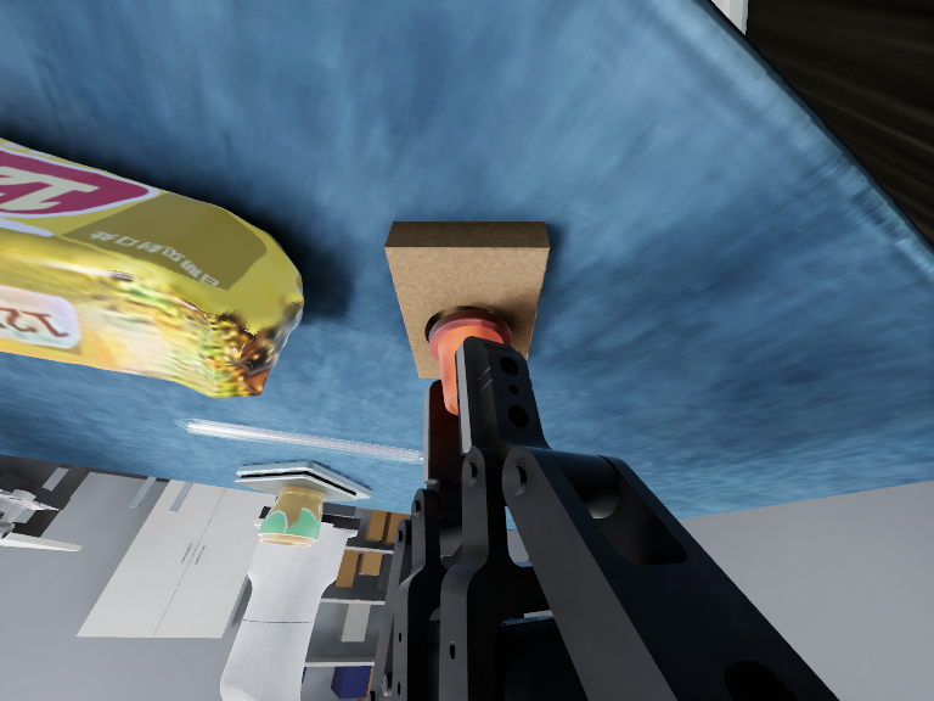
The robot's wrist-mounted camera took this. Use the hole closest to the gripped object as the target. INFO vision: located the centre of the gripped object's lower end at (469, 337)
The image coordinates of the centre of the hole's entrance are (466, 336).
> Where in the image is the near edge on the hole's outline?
(468, 305)
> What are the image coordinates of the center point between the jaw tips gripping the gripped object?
(469, 385)
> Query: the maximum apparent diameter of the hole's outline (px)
85
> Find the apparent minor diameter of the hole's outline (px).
55
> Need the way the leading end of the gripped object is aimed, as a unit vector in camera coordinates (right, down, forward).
[-0.04, -0.80, 0.60]
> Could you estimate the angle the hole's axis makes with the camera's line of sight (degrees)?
49.5
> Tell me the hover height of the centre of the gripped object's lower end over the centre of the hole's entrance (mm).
3.6
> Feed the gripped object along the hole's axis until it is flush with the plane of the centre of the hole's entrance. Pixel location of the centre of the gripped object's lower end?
(470, 331)
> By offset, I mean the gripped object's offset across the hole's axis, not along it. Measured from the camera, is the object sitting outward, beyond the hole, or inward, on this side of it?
Inward
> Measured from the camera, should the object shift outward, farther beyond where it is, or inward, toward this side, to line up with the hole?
Outward
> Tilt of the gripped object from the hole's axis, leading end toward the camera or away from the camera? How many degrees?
0.7 deg toward
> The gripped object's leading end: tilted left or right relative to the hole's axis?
left
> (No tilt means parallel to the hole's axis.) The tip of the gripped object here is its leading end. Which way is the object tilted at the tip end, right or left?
Left
